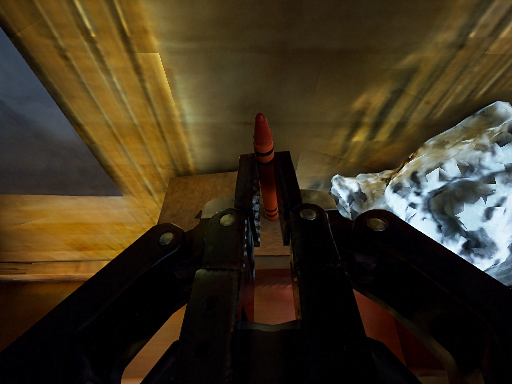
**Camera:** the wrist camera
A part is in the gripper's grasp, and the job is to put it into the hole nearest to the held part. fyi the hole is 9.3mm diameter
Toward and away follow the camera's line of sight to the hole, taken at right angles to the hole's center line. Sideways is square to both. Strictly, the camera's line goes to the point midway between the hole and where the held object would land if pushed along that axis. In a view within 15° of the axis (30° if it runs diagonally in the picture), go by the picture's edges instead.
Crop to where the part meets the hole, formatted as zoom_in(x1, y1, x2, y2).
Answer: zoom_in(240, 150, 340, 250)
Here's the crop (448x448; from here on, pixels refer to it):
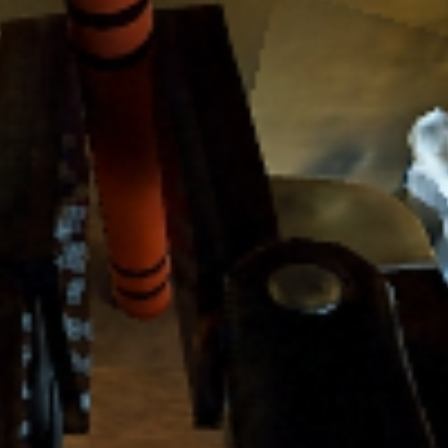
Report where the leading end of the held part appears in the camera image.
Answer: (143, 297)
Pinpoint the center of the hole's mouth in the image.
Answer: (123, 278)
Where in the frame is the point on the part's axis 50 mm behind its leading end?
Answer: (119, 98)
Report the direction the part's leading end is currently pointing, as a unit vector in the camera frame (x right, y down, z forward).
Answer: [0.10, 0.50, 0.86]
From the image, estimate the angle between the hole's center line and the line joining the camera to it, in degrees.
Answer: 29°
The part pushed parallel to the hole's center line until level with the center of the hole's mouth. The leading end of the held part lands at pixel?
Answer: (146, 303)
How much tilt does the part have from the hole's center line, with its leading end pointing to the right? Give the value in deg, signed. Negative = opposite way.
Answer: -9
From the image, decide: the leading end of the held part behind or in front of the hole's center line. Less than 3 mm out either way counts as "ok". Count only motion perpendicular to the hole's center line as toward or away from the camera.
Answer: in front
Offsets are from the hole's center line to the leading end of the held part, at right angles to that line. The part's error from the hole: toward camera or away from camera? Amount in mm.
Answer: Toward camera, 5.3 mm.
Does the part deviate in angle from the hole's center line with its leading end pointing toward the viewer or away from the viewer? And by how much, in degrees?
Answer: away, 5°
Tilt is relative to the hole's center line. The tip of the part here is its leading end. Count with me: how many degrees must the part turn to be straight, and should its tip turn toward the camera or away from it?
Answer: 5 degrees, toward the camera.
